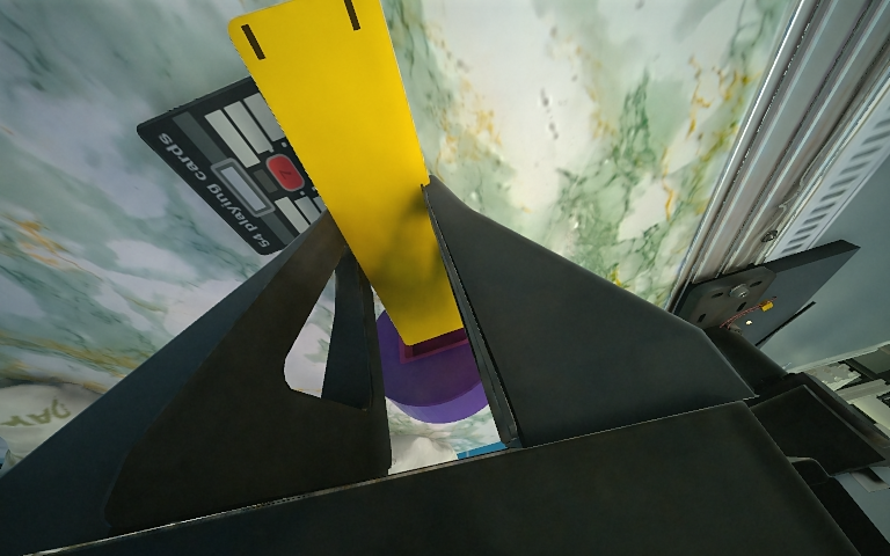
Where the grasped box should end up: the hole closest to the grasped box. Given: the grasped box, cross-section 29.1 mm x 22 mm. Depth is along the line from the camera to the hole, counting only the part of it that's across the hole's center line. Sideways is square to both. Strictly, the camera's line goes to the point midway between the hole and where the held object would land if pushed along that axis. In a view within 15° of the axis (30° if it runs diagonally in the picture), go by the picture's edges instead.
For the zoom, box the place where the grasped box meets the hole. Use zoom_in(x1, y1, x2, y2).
zoom_in(140, 20, 590, 470)
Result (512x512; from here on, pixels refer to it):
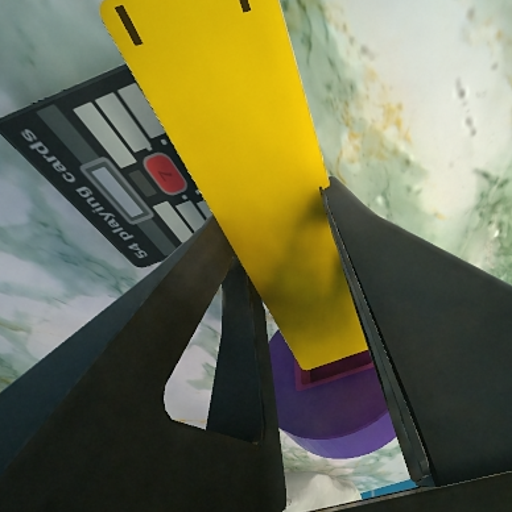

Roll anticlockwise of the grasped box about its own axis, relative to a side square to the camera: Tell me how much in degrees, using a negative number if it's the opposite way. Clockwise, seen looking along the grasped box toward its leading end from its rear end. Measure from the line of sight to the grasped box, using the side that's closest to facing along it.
-5.2

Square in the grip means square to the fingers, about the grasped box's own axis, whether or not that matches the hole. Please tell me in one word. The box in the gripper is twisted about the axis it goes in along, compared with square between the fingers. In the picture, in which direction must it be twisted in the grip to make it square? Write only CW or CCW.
CW

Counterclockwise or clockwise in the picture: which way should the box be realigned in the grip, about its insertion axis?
clockwise

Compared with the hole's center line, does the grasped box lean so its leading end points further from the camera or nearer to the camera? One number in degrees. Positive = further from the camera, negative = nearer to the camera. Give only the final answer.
-0.5

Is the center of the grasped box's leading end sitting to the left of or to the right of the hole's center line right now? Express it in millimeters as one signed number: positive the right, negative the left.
+2.6

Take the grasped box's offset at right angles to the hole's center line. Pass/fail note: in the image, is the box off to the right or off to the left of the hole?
Off to the right

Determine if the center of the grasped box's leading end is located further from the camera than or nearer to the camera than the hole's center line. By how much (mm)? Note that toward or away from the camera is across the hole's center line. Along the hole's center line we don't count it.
nearer, 6.4 mm

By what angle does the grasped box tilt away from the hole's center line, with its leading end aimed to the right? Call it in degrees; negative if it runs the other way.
-4.6

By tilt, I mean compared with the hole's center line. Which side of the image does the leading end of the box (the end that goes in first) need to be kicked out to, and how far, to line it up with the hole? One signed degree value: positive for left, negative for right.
-4.6°

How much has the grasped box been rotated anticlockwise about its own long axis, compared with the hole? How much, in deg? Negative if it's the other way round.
+4.3

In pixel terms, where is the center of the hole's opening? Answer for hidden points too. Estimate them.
(333, 351)

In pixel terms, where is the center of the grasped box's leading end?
(333, 340)

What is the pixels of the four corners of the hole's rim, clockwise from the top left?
(298, 341), (361, 320), (373, 362), (301, 386)

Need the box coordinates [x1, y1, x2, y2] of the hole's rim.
[298, 320, 373, 386]

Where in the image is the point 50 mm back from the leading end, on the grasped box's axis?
(290, 235)

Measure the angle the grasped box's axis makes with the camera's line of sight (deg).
42.6 degrees

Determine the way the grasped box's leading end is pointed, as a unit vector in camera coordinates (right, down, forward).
[0.23, 0.73, 0.64]

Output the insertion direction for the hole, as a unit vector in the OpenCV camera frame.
[0.30, 0.69, 0.66]

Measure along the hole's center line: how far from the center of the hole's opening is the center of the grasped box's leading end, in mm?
13.4 mm

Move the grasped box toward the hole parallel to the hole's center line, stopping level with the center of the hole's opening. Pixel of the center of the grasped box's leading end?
(343, 358)

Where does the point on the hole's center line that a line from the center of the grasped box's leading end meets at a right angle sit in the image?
(322, 333)
